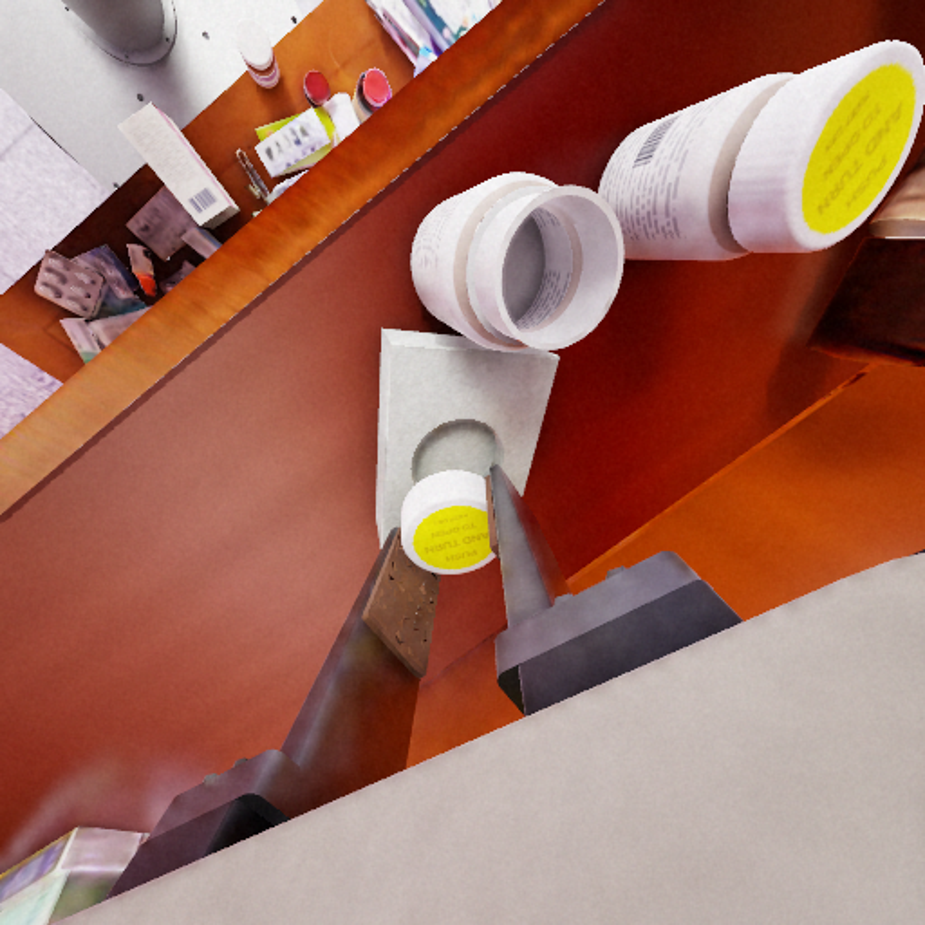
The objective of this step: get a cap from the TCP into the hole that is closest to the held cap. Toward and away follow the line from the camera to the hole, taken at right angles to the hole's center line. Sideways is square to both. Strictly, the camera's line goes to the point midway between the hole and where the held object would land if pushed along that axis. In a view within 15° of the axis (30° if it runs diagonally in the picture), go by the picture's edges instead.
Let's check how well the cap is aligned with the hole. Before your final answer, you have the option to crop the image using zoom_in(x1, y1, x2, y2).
zoom_in(380, 360, 590, 570)
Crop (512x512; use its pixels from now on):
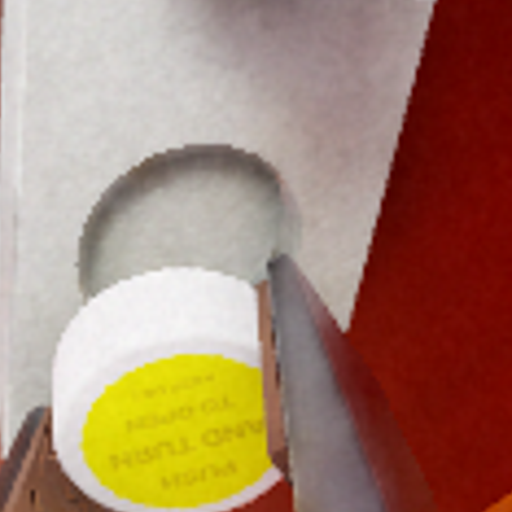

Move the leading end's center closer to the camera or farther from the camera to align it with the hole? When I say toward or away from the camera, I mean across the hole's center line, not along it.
closer

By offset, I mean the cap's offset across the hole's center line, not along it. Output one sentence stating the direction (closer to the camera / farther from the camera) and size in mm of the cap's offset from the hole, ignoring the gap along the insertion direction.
The cap is 6 mm farther from the camera.

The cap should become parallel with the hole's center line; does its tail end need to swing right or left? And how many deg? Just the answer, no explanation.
10° right

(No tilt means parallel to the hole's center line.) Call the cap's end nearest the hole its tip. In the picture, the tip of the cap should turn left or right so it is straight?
left
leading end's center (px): (175, 368)
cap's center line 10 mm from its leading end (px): (182, 411)
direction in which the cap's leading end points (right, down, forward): [-0.13, -0.53, 0.84]
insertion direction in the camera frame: [-0.30, -0.49, 0.82]
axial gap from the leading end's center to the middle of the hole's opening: 17 mm
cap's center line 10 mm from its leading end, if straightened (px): (193, 409)
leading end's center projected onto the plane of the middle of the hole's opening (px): (148, 307)
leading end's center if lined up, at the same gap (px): (225, 308)
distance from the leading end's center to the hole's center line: 13 mm
